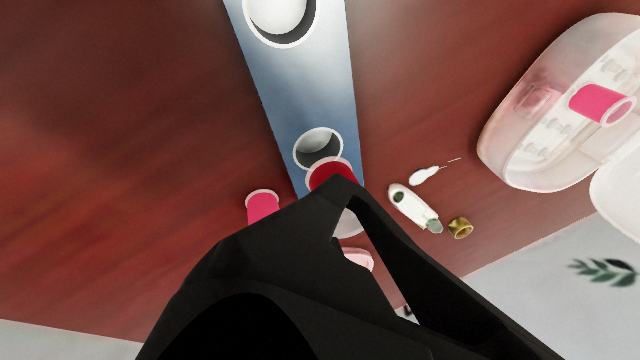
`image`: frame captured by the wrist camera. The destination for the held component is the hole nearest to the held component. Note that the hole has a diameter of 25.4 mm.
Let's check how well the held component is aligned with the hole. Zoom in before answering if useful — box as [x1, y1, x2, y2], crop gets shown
[220, 100, 410, 290]
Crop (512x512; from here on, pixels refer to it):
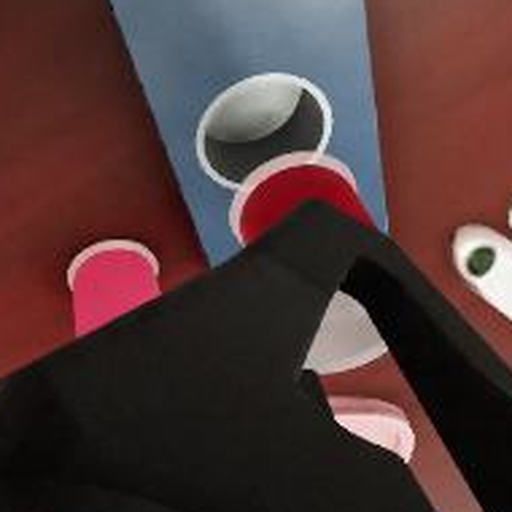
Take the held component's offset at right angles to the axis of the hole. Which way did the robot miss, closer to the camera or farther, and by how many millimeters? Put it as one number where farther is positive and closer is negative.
-4 mm
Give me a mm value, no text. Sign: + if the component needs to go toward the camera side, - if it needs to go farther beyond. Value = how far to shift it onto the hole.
-4
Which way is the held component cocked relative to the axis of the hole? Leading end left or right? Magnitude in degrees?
0°
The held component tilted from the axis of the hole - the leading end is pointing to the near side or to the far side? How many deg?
0°
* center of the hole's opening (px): (265, 136)
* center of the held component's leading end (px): (292, 203)
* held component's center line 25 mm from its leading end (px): (342, 311)
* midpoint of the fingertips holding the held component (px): (301, 279)
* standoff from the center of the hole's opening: 25 mm
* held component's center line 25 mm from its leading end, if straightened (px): (342, 311)
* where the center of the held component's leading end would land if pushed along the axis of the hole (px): (255, 123)
